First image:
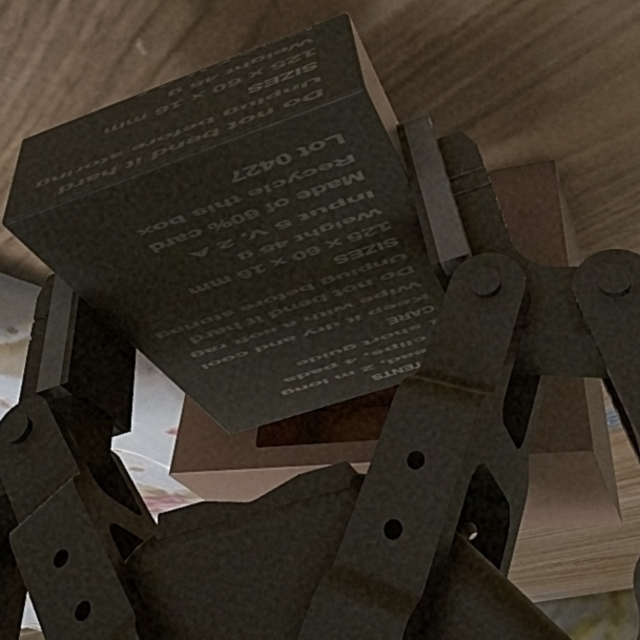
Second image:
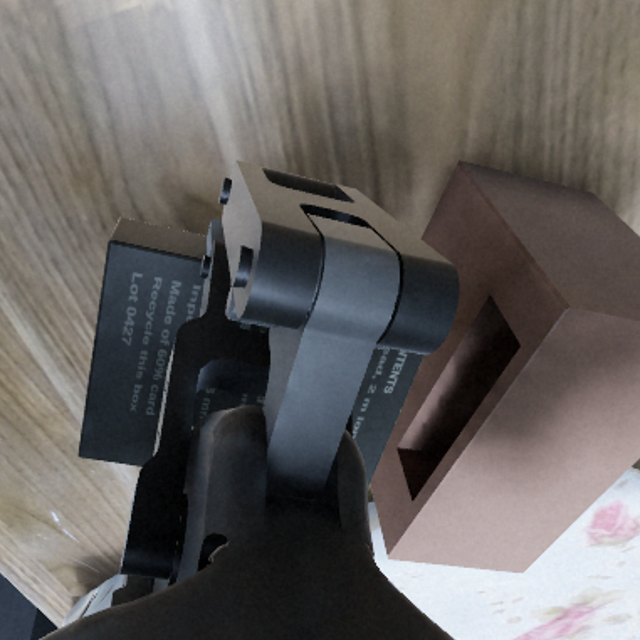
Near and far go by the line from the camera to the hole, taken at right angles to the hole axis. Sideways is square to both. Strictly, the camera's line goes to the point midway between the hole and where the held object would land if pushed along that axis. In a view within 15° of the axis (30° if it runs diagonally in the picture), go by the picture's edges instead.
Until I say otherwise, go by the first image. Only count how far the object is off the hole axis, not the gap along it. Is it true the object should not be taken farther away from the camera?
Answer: Yes

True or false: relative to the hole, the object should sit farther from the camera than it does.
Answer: False

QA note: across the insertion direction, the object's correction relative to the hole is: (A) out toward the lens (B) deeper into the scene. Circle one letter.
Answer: A

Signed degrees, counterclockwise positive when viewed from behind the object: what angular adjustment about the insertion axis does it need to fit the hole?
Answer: -12.4

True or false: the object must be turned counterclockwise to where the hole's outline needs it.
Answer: False

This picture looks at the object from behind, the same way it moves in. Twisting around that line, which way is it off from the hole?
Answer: Counterclockwise.
